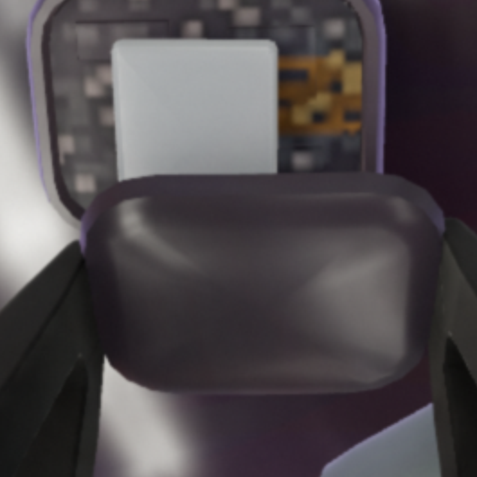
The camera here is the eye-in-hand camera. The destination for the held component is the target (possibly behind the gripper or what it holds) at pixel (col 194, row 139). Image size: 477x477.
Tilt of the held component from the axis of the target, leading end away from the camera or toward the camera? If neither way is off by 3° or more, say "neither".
toward
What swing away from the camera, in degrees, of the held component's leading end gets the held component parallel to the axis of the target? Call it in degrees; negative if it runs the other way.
13
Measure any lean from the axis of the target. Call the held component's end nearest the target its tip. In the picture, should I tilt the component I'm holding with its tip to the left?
No
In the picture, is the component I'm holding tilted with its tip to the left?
Yes
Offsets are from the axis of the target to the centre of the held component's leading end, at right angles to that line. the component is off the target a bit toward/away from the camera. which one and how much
away, 15.7 mm
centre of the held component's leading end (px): (263, 286)
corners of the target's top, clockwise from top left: (107, 43), (278, 44), (277, 228), (118, 225)
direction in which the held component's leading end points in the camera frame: [0.03, -0.45, 0.89]
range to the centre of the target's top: 11.1 cm
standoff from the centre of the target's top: 6.2 mm
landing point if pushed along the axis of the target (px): (264, 261)
